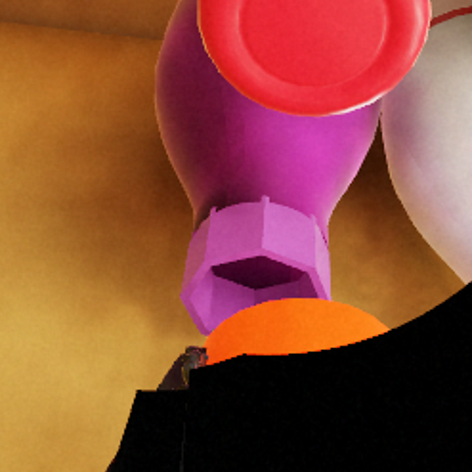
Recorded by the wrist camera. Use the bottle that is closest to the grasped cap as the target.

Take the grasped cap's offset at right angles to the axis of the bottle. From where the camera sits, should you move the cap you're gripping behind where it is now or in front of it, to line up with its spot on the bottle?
Behind
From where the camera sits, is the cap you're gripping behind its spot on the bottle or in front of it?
In front
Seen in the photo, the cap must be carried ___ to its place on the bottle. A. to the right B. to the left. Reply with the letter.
B
